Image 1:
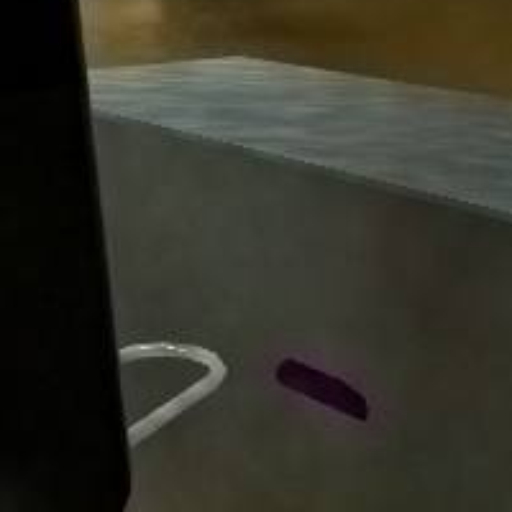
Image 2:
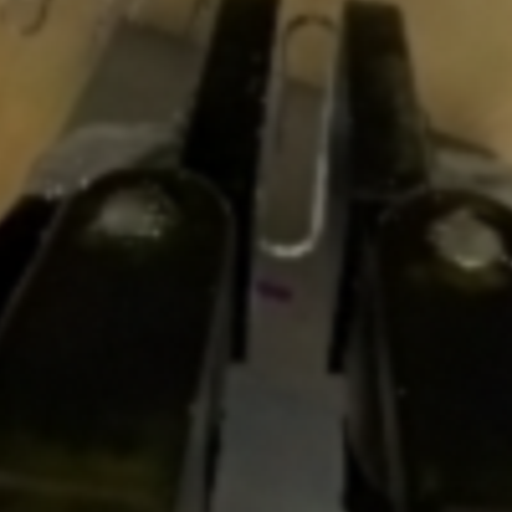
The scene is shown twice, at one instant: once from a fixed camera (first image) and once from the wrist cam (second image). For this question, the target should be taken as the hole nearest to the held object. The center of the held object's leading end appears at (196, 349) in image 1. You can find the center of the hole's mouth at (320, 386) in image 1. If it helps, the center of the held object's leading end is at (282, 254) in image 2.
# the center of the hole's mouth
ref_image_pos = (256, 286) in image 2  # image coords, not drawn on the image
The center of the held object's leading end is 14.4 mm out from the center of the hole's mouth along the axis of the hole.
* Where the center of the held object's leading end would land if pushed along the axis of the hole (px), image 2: (247, 320)
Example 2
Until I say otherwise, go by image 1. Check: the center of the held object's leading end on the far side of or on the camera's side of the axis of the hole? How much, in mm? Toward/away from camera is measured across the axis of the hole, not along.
Camera's side, 4.3 mm
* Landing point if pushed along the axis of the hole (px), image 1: (331, 307)
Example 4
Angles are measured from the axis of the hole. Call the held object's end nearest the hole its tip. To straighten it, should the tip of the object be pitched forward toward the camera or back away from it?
The tip should be pitched forward toward the camera.
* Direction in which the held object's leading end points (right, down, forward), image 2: [-0.08, 0.88, 0.48]
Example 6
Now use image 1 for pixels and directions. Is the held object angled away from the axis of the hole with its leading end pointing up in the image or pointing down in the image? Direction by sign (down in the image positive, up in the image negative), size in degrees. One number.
-9
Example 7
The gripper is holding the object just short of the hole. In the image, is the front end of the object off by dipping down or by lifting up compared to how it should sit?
up
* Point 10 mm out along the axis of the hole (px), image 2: (279, 243)
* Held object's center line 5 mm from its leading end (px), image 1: (156, 372)
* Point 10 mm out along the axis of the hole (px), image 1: (234, 418)
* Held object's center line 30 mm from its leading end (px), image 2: (300, 70)
